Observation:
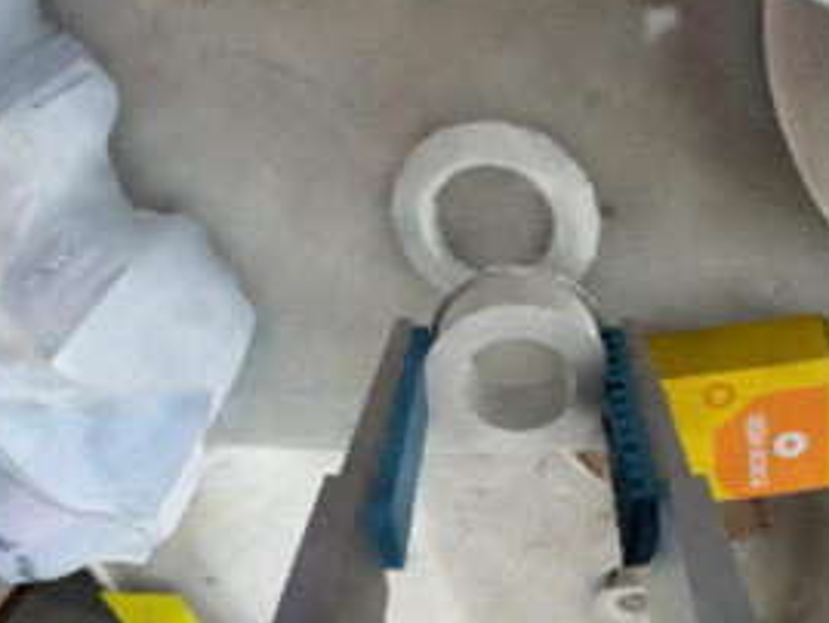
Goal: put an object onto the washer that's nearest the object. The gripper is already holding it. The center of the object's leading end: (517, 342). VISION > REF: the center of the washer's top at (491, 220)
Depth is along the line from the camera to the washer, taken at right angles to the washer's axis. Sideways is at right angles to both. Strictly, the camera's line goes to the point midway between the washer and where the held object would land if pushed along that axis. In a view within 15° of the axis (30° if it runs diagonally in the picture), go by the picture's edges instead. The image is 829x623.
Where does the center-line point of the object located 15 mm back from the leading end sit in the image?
(517, 385)
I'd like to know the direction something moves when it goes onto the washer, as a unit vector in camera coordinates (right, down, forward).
[0.14, -0.39, 0.91]
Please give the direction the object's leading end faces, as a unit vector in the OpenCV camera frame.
[-0.03, -0.38, 0.92]
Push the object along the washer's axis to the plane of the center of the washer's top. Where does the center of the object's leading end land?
(541, 268)
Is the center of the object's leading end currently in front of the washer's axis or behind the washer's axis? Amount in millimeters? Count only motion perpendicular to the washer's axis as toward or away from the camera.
behind, 7.1 mm
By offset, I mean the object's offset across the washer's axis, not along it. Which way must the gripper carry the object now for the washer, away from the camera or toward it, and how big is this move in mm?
Toward the camera, 7.1 mm.
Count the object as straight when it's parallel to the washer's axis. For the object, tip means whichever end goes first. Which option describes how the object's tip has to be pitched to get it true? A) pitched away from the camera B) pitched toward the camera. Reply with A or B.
B
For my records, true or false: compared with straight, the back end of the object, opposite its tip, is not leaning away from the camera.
True
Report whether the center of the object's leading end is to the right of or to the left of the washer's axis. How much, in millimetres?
right, 15.8 mm
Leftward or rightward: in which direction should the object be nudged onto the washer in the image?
Leftward
